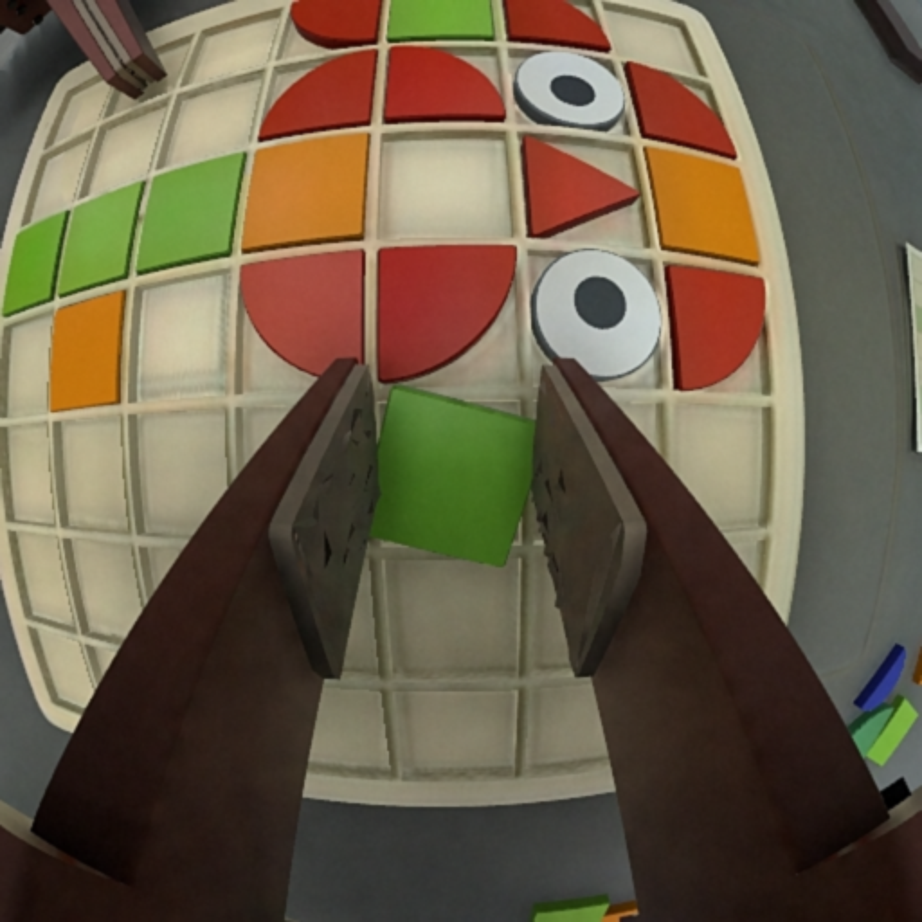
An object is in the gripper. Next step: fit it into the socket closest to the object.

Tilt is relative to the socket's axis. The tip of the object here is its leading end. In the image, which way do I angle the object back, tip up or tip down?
Tip down

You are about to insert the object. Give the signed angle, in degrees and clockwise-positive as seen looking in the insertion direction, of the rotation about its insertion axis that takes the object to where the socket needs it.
-16°
